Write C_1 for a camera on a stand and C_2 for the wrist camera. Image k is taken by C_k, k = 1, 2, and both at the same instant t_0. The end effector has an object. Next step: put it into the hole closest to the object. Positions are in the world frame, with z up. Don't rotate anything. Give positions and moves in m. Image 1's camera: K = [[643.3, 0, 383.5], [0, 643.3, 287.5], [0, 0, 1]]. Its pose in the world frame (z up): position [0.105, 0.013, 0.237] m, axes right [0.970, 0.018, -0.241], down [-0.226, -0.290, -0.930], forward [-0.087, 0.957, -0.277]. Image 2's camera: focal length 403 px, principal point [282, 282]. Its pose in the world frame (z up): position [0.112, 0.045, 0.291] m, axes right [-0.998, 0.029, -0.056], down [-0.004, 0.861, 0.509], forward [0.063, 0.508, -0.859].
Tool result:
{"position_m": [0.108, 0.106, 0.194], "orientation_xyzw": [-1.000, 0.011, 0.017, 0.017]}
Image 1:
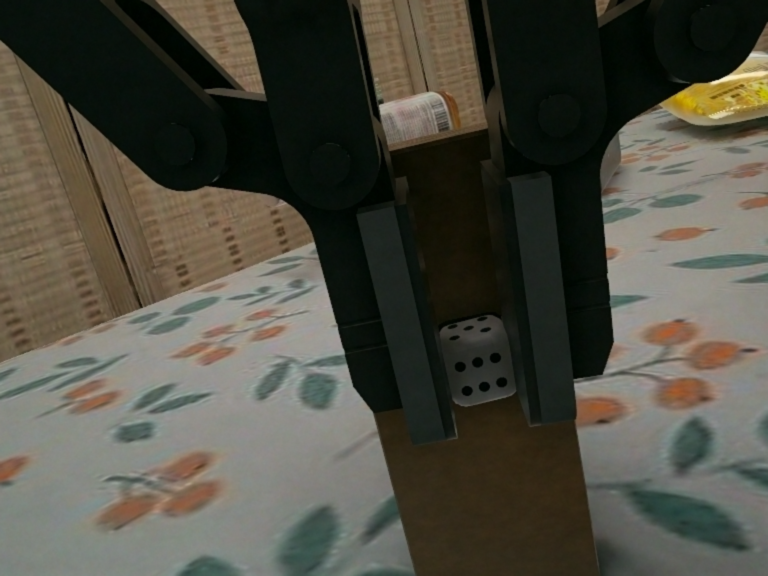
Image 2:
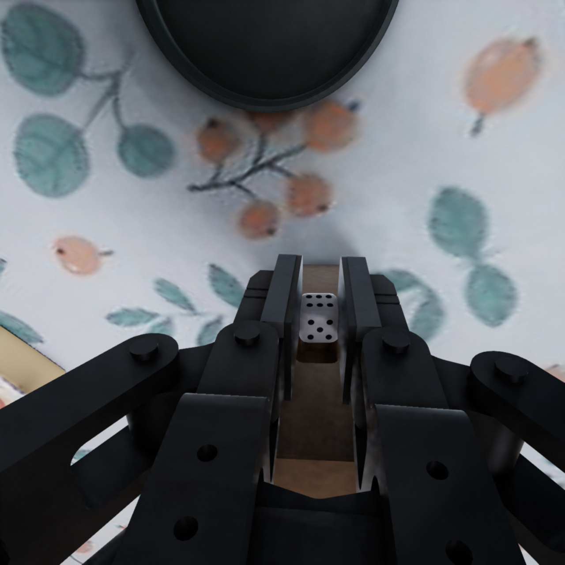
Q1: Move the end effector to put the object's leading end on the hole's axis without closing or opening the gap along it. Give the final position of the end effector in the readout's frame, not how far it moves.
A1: [0.108, 0.106, 0.189]
